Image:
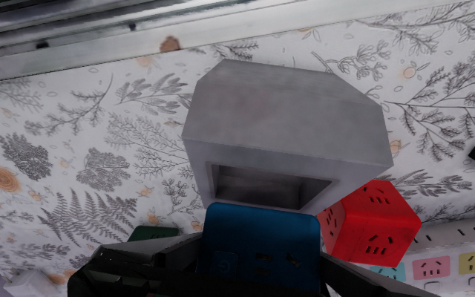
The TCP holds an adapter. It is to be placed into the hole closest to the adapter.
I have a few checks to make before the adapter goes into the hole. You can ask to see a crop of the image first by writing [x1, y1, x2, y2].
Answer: [170, 77, 390, 297]
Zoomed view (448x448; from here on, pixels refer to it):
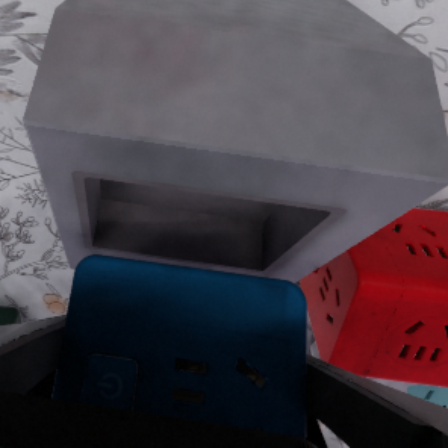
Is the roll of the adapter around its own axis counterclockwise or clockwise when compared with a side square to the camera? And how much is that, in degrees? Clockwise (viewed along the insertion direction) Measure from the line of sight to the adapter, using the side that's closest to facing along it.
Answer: Clockwise, 3°
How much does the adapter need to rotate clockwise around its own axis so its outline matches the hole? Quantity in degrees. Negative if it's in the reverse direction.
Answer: +3
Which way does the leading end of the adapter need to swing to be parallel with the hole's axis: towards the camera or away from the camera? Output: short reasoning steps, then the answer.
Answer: If it were straight, the adapter would be seen about 76° from end-on
It's seen about 84° from end-on
Its back end leans 84 - 76 = 8° away from the camera, so its leading end points towards the camera
Final answer: Away
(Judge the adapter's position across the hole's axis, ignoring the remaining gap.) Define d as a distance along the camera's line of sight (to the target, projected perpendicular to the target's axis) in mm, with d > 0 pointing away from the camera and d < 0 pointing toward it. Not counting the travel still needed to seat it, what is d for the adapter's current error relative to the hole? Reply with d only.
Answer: 6.6
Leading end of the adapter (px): (183, 277)
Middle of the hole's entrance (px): (189, 232)
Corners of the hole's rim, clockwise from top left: (83, 176), (333, 211), (263, 271), (92, 246)
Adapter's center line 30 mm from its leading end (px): (173, 382)
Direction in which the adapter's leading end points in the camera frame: [0.14, -0.93, 0.35]
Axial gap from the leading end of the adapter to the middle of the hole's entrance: 12.5 mm
